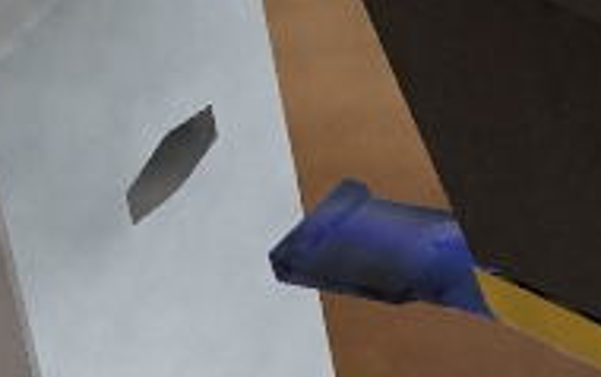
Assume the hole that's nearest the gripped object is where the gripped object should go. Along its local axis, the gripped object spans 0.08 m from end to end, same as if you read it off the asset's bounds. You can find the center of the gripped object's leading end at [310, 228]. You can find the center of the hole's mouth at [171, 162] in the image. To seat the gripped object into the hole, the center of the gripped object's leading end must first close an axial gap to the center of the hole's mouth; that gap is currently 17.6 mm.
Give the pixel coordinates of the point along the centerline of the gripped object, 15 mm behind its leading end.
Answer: [456, 260]

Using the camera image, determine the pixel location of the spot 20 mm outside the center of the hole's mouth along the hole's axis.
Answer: [368, 229]

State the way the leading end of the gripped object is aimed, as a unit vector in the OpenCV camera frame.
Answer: [-0.74, -0.14, 0.66]

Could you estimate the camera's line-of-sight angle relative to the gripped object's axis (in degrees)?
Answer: 53°

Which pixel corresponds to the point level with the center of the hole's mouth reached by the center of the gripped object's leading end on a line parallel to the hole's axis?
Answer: [137, 169]

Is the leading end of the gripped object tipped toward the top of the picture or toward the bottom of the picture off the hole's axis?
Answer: down

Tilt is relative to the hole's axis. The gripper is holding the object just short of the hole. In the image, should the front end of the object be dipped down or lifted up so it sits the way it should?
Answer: up

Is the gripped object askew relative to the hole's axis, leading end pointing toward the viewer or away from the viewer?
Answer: away

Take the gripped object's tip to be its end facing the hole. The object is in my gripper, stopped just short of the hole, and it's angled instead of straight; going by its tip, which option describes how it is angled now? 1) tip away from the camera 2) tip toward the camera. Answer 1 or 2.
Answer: 1

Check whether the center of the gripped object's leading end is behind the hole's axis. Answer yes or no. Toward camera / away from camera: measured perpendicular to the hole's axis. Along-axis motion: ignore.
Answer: no

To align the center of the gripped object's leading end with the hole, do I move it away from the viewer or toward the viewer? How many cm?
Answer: away, 0.48 cm

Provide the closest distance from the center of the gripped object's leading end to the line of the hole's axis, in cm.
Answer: 0.50 cm
